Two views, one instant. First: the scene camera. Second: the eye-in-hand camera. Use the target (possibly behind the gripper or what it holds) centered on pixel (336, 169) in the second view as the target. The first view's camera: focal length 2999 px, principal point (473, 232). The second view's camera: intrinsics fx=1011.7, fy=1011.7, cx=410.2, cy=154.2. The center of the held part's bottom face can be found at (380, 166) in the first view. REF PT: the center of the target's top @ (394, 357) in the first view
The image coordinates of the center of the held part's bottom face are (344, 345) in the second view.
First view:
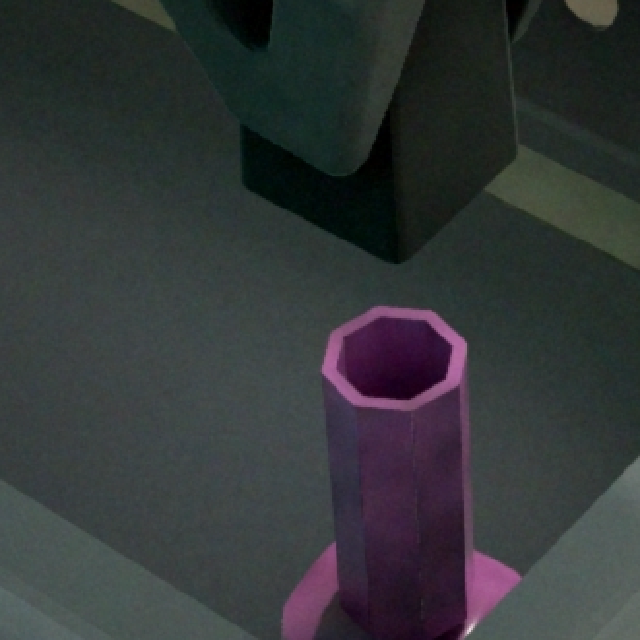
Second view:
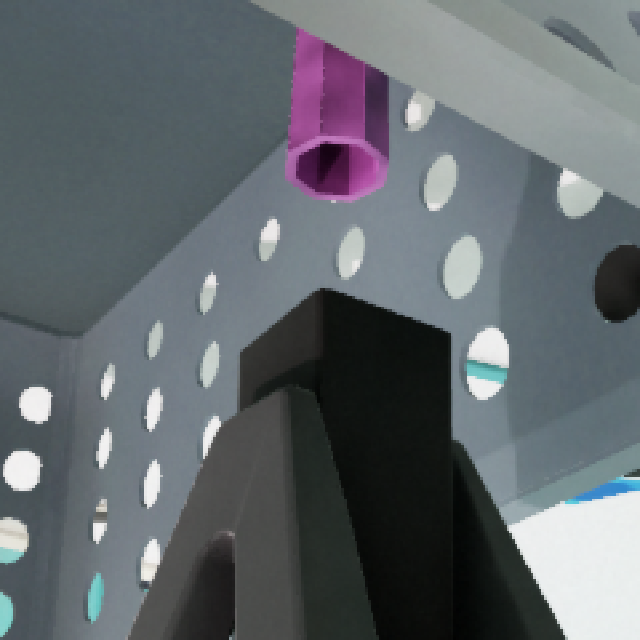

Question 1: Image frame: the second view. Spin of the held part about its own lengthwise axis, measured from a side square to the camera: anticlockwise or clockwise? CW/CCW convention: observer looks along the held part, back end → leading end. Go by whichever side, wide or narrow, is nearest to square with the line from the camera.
clockwise
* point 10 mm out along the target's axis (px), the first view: (390, 288)
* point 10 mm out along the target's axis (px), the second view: (334, 227)
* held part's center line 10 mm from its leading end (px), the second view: (343, 421)
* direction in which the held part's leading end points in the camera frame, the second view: [-0.04, -0.76, 0.64]
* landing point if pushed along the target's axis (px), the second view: (348, 170)
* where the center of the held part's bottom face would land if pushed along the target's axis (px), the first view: (392, 369)
